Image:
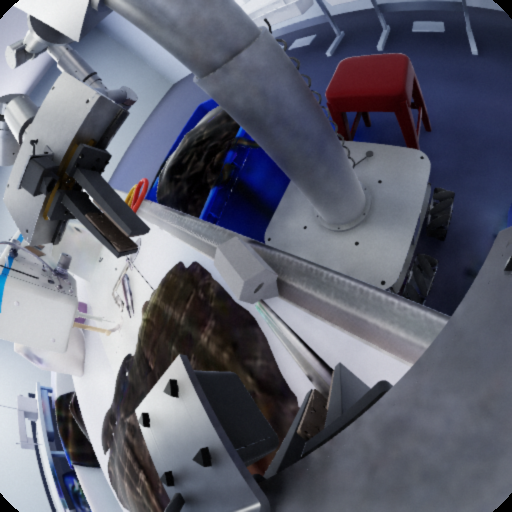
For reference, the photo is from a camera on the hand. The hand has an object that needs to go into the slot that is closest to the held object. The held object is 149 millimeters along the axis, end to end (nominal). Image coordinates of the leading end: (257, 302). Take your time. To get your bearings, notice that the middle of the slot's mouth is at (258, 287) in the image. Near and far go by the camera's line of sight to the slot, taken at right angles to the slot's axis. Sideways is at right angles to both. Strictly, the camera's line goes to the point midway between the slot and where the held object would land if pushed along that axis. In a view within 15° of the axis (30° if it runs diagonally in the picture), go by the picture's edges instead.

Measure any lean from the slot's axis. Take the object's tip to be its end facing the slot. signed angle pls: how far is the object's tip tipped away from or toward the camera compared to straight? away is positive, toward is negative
+4°

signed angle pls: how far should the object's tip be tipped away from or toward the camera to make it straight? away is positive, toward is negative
-4°

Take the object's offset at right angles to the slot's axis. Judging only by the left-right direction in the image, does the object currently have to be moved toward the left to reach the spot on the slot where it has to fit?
No

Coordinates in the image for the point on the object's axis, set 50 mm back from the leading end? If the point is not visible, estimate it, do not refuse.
(300, 352)

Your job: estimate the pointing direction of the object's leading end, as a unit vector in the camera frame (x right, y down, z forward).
[-0.52, -0.51, 0.69]

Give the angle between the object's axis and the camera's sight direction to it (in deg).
55°

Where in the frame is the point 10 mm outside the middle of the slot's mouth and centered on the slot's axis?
(266, 296)

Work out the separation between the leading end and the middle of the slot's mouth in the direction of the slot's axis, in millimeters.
7.3 mm

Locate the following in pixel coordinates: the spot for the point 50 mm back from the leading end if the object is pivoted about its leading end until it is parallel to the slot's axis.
(300, 355)

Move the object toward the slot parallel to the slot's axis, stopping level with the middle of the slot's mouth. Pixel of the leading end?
(252, 295)

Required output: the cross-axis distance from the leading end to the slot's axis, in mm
7.6 mm
